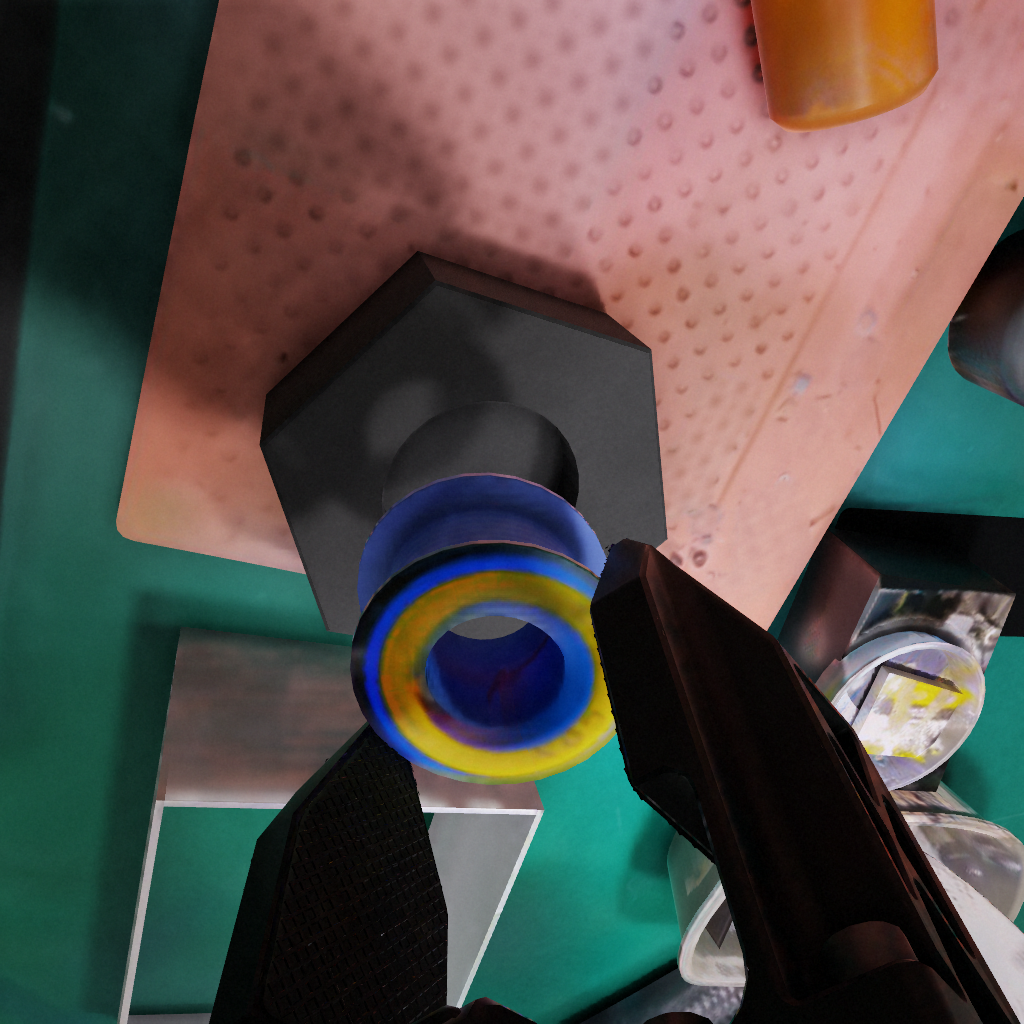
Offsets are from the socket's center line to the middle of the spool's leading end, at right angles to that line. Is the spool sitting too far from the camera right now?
No

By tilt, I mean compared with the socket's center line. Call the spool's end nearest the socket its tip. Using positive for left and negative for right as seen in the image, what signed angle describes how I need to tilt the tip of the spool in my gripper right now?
12°

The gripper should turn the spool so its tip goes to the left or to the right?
So the tip goes to the left.

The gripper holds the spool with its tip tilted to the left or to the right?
The tip is tilted to the right.

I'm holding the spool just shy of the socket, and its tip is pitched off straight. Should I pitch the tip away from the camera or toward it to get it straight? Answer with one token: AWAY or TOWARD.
TOWARD

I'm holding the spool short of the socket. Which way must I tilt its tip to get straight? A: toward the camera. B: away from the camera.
A

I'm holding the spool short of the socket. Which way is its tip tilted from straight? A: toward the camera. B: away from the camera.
B

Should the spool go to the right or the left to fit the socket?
It should go to the right.

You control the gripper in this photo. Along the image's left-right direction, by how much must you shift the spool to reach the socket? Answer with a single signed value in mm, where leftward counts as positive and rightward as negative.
-6.0 mm
